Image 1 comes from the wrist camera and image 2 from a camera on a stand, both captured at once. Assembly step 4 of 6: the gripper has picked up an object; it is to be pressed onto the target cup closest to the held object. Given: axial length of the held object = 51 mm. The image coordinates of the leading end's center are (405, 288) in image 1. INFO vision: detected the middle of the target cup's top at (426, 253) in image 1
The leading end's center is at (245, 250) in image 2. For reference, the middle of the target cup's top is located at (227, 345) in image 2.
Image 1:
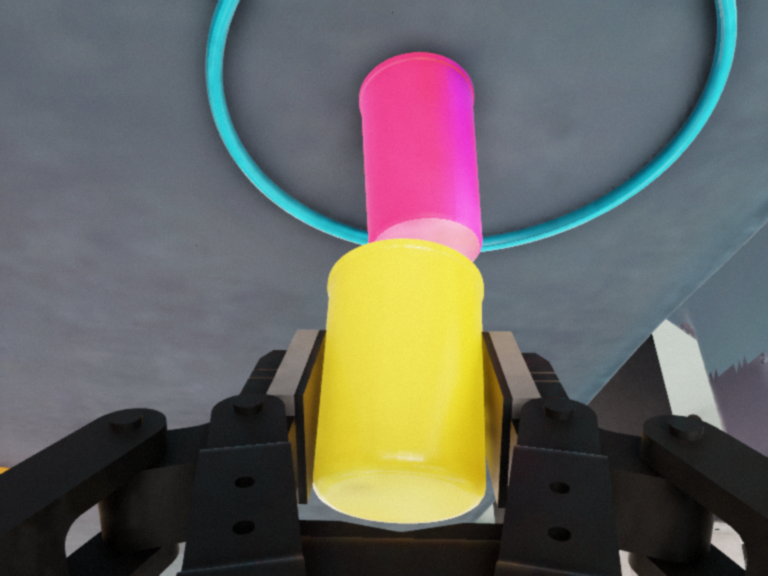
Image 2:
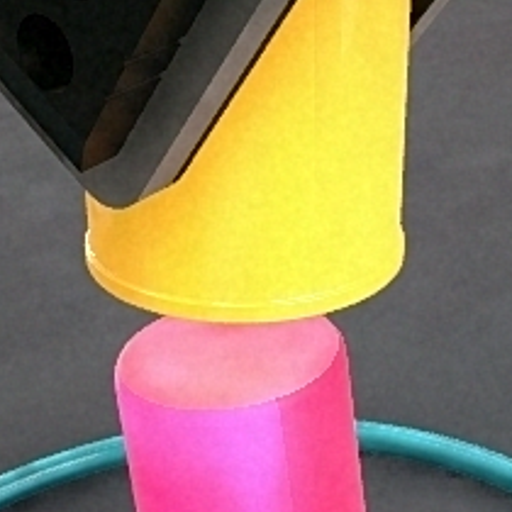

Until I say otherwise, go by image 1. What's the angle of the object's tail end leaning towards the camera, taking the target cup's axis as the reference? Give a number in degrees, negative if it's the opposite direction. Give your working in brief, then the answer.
Leading end at (405, 288)
50 mm back along its center line: (398, 492)
If it were straight, that would be at (414, 498)
The difference has a component of 5.4 px closer to the camera
At about 1.32 px/mm, that's 5.4 / 1.32 = 4.1 mm
Its tail end leans asin(4.1 / 50) = 5° that way, so its leading end points farther from the camera
So: 5
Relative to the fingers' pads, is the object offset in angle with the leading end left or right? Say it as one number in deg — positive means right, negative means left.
1
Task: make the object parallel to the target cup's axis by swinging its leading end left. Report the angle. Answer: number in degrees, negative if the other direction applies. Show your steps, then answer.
Leading end at (405, 288)
50 mm back along its center line: (398, 492)
If it were straight, that would be at (414, 498)
The difference has a component of 15.0 px left
At about 5.0 px/mm, that's 15.0 / 5.0 = 3.0 mm
Its tail end leans asin(3.0 / 50) = 3° that way, so its leading end points right
So: 3
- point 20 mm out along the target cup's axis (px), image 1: (430, 324)
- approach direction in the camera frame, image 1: [-0.02, -0.85, 0.52]
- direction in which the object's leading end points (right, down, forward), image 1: [0.05, -0.81, 0.59]
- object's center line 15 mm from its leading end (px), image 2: (242, 123)
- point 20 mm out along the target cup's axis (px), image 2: (203, 185)
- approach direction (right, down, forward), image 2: [0.11, 0.79, 0.60]
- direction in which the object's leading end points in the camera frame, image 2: [0.01, 0.80, 0.60]
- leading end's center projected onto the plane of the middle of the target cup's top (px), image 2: (254, 325)
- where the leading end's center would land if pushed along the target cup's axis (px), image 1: (403, 253)
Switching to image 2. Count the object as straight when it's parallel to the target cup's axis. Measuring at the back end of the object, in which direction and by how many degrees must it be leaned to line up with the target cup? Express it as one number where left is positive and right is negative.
+6°
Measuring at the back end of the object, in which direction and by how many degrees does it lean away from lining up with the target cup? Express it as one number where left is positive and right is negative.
-6°
